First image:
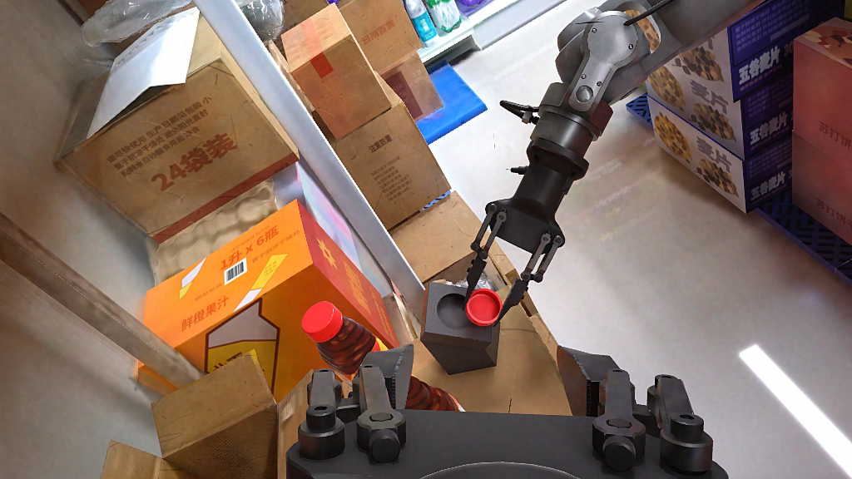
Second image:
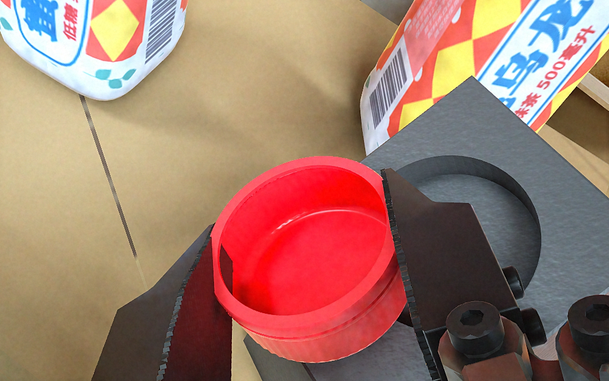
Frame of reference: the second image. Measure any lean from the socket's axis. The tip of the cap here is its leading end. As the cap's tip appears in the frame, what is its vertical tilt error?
Tip tilted down
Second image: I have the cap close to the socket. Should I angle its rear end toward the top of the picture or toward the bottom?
Bottom
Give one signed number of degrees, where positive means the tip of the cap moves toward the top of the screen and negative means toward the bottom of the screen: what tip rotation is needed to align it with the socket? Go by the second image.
12
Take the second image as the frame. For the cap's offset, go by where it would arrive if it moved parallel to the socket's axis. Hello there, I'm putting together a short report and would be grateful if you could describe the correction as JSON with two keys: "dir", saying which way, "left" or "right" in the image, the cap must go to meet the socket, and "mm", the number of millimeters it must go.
{"dir": "right", "mm": 22.9}
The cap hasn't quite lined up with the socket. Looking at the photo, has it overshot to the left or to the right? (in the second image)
It has overshot to the left.
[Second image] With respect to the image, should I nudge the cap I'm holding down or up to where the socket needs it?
up
